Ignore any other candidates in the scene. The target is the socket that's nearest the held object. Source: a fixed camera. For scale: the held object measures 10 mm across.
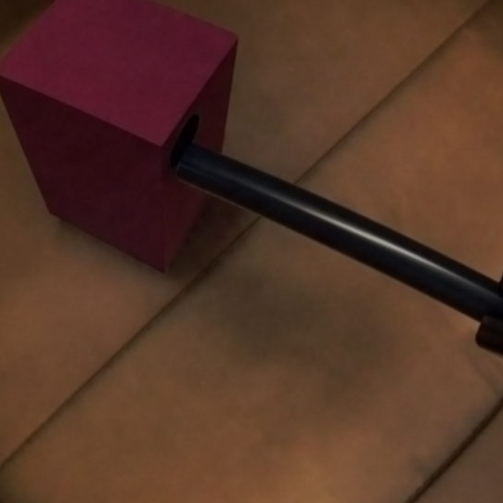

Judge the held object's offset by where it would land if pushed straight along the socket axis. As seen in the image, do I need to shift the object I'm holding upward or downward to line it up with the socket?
upward

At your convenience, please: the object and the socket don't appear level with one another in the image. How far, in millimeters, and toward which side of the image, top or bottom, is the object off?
Toward the bottom, 4.4 mm

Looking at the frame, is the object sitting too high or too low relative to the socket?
Too low

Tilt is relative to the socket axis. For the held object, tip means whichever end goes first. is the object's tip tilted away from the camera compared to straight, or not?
yes

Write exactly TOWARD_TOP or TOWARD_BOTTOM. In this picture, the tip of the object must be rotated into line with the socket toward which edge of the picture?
TOWARD_TOP

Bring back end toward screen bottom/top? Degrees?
Toward screen bottom, 3°
